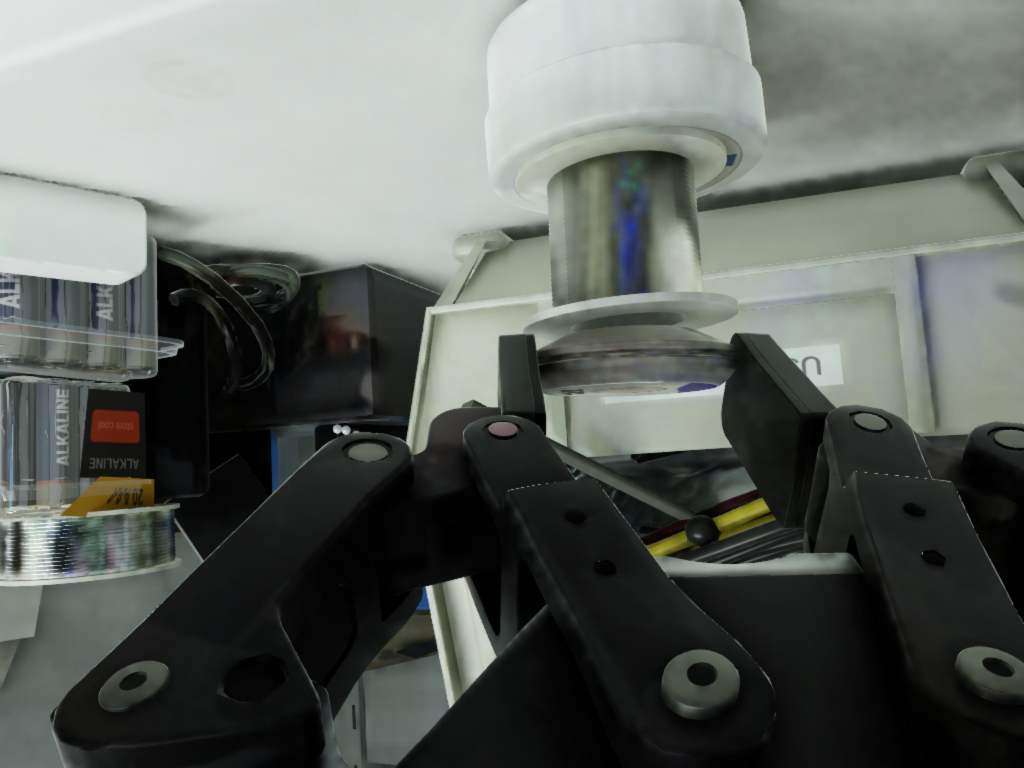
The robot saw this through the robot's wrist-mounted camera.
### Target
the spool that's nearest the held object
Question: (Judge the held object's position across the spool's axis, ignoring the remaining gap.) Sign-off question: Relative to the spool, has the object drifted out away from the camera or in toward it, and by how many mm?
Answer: Out away from the camera, 3.0 mm

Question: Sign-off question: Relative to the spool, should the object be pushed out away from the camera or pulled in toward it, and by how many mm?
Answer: In toward the camera, 3.0 mm

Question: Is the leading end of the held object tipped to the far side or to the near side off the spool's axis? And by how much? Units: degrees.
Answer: 1° to the near side

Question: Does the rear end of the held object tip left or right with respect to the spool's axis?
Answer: Left

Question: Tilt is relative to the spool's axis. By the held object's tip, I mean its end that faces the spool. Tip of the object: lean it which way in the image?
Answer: Left

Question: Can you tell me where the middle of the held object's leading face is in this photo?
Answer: [628, 335]

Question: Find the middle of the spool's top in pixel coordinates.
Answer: [627, 324]

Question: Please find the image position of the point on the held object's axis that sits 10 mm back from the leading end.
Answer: [630, 383]

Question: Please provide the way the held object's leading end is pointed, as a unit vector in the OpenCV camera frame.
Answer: [-0.03, -1.00, 0.09]

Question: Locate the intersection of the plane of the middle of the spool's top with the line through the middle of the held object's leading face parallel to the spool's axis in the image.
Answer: [628, 327]

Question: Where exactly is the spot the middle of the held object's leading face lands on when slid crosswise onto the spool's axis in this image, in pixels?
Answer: [628, 333]

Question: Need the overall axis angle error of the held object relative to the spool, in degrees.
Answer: 2
